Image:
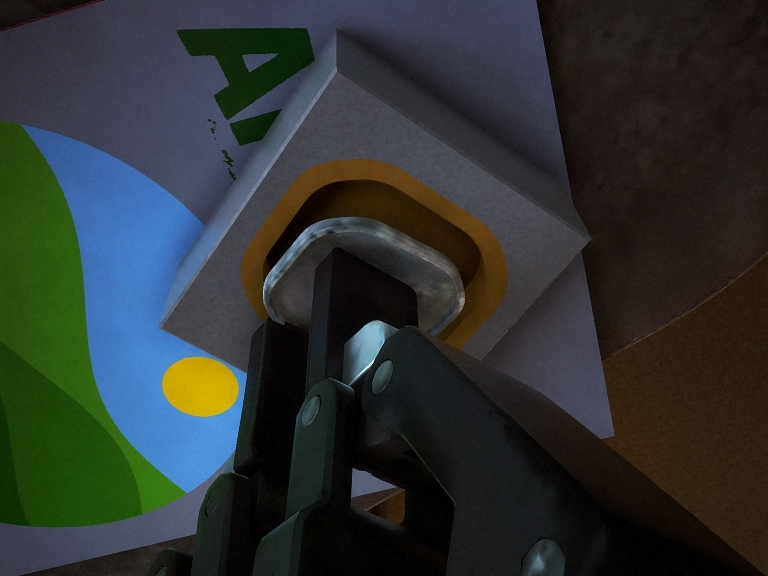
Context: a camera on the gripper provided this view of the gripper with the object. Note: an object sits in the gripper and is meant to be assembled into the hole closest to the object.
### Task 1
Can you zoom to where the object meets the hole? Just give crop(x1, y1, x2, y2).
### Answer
crop(170, 40, 630, 500)
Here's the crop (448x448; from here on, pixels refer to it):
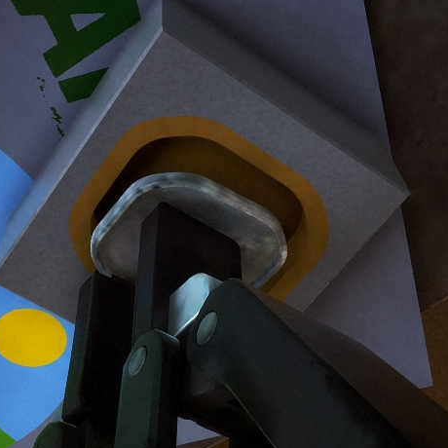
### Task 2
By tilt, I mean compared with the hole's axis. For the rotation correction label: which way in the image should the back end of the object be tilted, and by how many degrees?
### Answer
Left, 2°
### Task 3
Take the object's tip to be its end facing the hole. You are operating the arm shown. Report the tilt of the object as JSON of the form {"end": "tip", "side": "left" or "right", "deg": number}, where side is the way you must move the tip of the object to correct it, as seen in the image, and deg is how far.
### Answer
{"end": "tip", "side": "right", "deg": 2}
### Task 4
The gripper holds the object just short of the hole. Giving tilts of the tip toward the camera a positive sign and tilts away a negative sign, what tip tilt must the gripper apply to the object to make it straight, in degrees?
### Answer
-13°
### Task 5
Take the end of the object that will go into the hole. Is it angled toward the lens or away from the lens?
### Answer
Toward the lens
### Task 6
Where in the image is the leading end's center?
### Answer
[189, 243]
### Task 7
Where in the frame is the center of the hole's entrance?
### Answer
[200, 232]
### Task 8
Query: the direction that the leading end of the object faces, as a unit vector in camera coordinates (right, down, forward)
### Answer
[-0.08, -0.68, 0.73]
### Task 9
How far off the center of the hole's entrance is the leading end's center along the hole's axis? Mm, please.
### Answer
4 mm
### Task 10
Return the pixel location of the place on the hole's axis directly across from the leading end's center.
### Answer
[201, 242]
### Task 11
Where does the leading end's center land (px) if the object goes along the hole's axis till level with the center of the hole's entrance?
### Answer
[188, 232]
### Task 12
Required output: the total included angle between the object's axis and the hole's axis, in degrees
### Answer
13°
